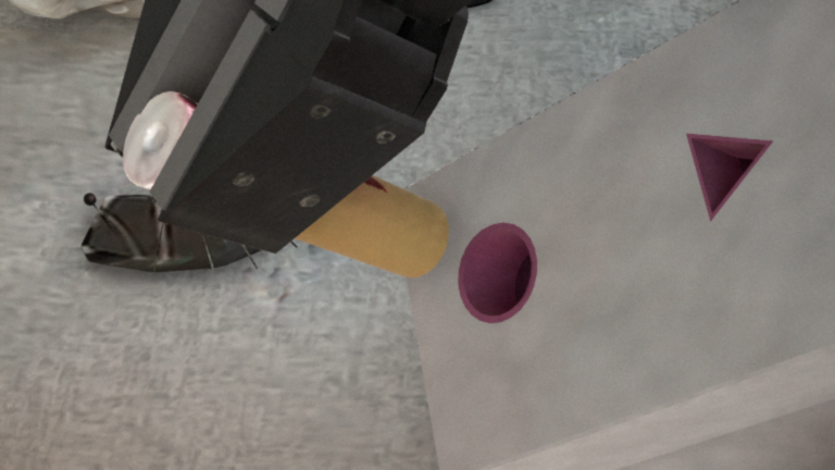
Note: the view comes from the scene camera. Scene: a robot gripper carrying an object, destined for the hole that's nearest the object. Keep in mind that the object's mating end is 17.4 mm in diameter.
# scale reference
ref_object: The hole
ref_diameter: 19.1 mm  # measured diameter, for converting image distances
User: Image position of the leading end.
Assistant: [418, 239]
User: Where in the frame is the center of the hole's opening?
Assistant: [496, 272]
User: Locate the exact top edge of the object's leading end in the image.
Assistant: [430, 201]
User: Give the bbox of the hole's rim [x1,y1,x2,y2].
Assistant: [463, 229, 531, 316]
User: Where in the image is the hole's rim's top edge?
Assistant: [507, 229]
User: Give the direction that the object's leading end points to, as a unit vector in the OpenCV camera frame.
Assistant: [0.64, 0.25, 0.72]
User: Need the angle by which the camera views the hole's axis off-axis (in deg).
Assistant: 41
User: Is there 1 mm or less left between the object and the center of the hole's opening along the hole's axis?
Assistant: no
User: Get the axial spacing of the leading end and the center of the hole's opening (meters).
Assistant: 0.0160
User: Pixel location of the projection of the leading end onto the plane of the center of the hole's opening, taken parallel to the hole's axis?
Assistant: [467, 251]
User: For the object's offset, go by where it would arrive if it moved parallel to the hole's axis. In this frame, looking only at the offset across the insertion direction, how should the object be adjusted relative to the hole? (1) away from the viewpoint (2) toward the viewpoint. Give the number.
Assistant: 2
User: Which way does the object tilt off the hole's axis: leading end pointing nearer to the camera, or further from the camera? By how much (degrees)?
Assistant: 1° further
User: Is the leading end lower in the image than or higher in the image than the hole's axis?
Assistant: higher
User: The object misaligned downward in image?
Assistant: No
